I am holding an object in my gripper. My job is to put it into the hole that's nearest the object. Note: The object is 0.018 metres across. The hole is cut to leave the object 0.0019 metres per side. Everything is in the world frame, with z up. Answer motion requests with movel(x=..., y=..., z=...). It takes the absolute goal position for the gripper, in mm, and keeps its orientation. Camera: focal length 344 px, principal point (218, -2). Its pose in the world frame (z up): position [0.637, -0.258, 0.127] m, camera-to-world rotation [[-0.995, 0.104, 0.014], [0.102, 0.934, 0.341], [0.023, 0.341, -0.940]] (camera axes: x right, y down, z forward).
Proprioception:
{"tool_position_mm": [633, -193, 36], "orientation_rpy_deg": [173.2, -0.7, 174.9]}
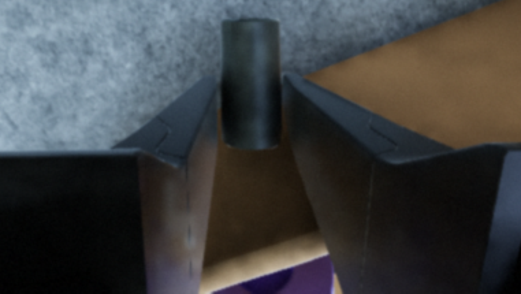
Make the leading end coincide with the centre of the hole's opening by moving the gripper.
movel(x=633, y=-140, z=36)
